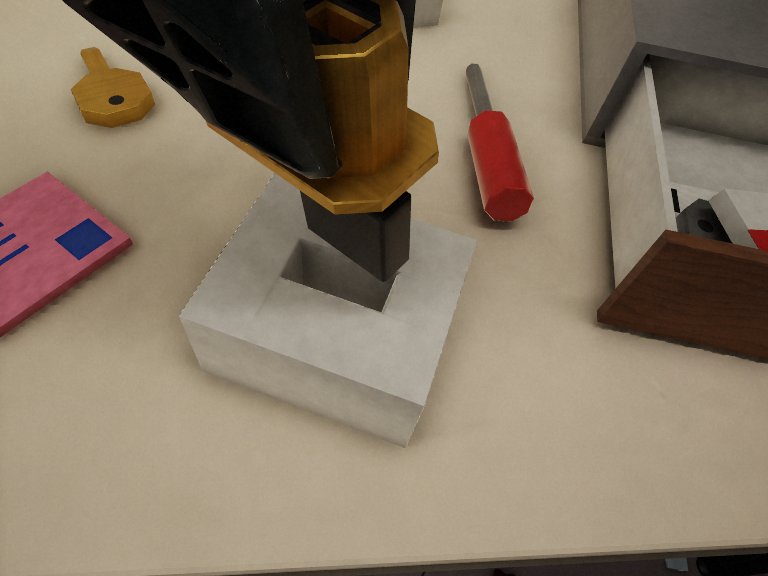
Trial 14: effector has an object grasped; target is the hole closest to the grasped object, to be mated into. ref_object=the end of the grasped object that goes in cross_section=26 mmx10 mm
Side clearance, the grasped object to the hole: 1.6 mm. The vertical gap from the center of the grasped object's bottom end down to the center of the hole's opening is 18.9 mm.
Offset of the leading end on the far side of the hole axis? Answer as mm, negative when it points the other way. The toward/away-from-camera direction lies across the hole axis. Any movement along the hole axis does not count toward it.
-4

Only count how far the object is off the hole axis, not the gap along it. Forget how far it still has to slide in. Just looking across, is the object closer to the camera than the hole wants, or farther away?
closer

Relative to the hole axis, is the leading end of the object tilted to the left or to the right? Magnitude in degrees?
right, 7.0°

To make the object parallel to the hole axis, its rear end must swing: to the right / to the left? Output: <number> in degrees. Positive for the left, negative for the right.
-7.0

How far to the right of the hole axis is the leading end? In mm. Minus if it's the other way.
4

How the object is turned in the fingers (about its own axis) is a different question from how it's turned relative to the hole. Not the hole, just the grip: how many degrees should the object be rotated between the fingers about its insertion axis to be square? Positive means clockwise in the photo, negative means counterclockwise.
-13.9°

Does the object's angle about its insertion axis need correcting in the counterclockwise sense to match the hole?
Yes.

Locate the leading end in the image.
(357, 243)

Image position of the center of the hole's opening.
(340, 274)

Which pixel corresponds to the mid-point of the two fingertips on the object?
(363, 130)

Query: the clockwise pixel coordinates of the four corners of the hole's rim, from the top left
(300, 239), (399, 272), (383, 312), (279, 276)

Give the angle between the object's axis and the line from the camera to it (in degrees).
37.7°

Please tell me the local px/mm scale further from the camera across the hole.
3.0

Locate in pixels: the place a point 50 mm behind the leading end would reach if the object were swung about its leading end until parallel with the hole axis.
(376, 57)

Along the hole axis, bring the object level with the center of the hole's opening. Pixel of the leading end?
(353, 286)

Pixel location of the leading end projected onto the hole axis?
(342, 230)

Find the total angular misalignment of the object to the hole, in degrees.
7.1°
